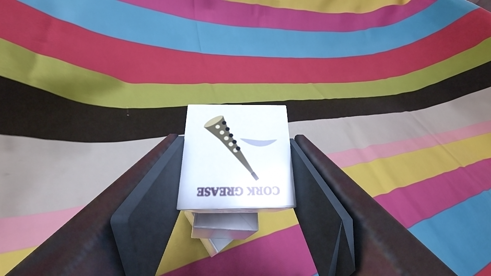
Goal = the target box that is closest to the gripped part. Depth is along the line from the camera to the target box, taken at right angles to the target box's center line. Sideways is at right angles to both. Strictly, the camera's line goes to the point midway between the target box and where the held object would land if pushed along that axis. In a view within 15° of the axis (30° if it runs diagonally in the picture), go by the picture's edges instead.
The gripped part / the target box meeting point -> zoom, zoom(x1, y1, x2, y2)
zoom(100, 66, 310, 276)
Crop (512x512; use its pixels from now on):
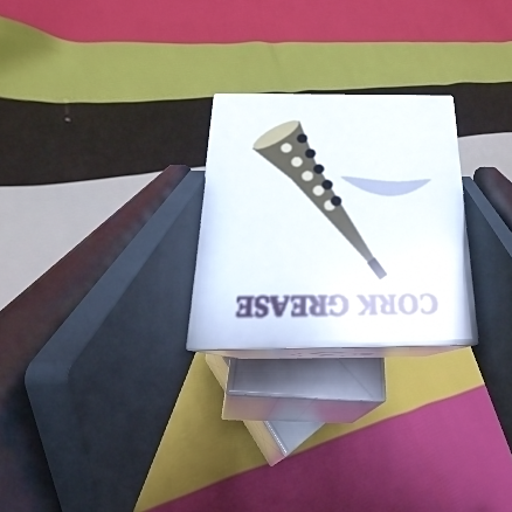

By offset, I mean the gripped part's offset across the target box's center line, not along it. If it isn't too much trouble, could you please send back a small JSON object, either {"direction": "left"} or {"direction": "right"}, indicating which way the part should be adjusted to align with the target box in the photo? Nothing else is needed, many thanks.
{"direction": "right"}

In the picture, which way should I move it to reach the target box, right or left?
right

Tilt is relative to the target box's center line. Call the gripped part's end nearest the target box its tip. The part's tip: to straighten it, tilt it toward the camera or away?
Toward, by 17°.

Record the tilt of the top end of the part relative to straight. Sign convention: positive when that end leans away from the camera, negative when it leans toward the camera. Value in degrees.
-17°

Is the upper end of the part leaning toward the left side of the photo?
Yes

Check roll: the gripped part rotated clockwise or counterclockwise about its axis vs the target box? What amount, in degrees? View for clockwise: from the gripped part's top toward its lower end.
2 deg counterclockwise
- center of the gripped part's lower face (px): (334, 264)
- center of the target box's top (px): (313, 308)
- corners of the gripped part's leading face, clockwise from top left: (252, 183), (415, 183), (427, 356), (238, 359)
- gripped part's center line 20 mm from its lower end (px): (334, 239)
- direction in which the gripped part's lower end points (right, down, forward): [-0.04, 0.40, 0.92]
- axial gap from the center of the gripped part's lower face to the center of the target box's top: 27.7 mm
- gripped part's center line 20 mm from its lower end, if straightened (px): (358, 219)
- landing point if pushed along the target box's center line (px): (310, 308)
